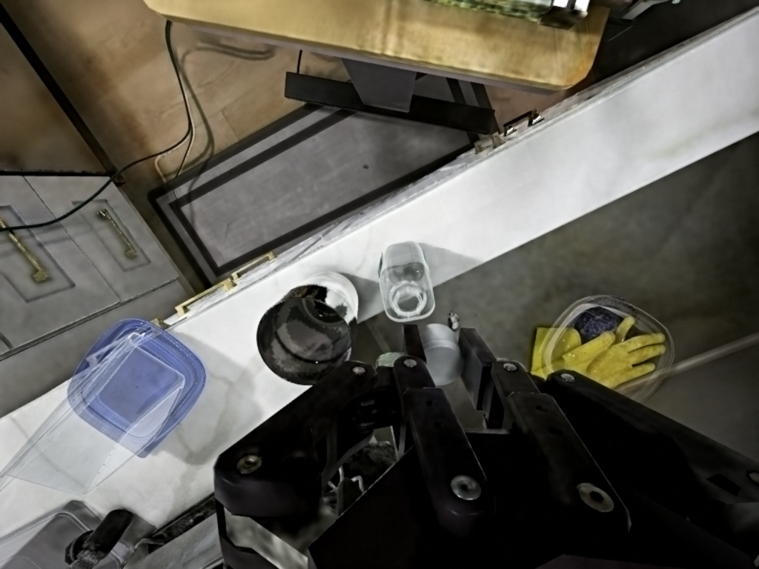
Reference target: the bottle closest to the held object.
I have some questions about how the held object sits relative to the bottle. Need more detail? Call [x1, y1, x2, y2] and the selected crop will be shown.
[370, 260, 490, 380]
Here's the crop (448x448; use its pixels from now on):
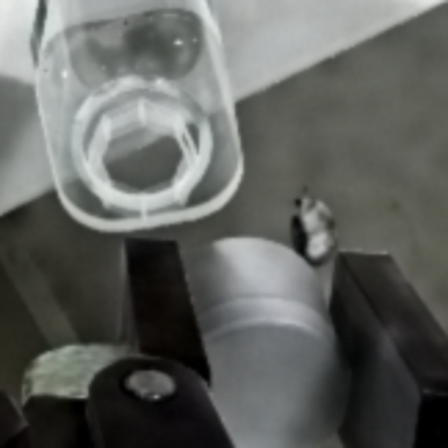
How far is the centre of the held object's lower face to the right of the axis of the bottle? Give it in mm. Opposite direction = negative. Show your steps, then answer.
Leading end at (237, 307), bottle at (143, 171)
Gap along the axis ≈ 38.0 mm
Pushed straight on, it lands at (213, 202)
Its miss has a component of 64.4 px right
Scale that way ≈ 6.15 px/mm
Offset = 64.4 / 6.15 = 10.5 mm
Answer: 10.5
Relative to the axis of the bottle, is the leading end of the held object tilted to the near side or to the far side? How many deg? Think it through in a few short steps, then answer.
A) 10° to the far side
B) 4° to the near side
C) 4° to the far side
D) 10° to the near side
Leading end at (237, 307)
10 mm back along its center line: (248, 354)
If it were straight, that would be at (245, 343)
The difference has a component of 11.6 px to the far side
At about 6.99 px/mm, that's 11.6 / 6.99 = 1.7 mm
Its back end leans asin(1.7 / 10) = 10° that way, so its leading end points to the near side
Answer: D
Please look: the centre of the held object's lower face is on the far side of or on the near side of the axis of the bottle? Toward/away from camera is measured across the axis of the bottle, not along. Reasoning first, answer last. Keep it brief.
Leading end at (237, 307), bottle at (143, 171)
Gap along the axis ≈ 38.0 mm
Pushed straight on, it lands at (213, 202)
Its miss has a component of 41.5 px to the far side
Scale that way ≈ 5.71 px/mm
Offset = 41.5 / 5.71 = 7.3 mm
Answer: far side
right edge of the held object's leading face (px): (323, 294)
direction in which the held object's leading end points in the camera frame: [0.00, -0.44, 0.90]
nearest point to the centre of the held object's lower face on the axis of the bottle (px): (152, 270)
